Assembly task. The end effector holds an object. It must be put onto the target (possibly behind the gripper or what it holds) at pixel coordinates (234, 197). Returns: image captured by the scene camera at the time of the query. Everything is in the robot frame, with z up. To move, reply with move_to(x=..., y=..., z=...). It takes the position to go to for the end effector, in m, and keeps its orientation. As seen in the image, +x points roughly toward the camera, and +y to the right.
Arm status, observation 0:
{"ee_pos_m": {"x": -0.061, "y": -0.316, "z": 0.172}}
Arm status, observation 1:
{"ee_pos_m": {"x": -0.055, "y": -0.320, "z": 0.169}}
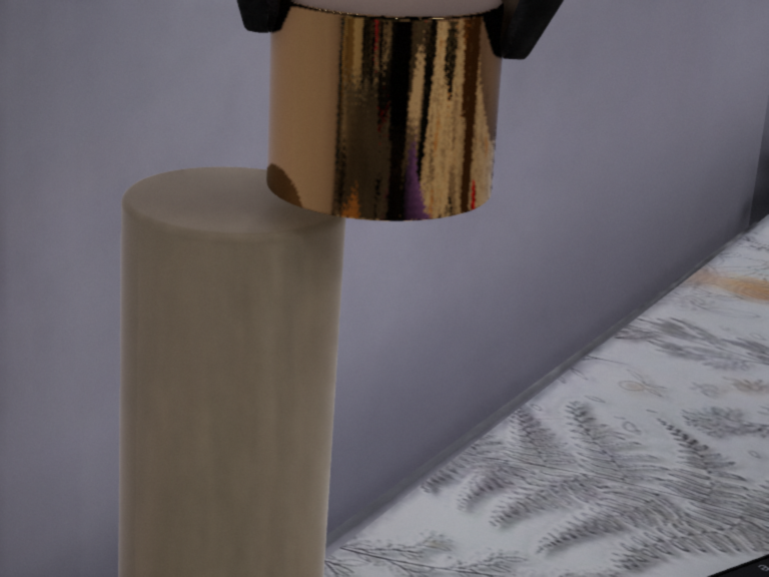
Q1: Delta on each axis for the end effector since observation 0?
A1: {"x": 0.006, "y": -0.004, "z": -0.003}
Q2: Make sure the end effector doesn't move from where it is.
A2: move_to(x=-0.055, y=-0.320, z=0.169)
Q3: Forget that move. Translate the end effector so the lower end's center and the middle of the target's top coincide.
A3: move_to(x=-0.057, y=-0.348, z=0.164)
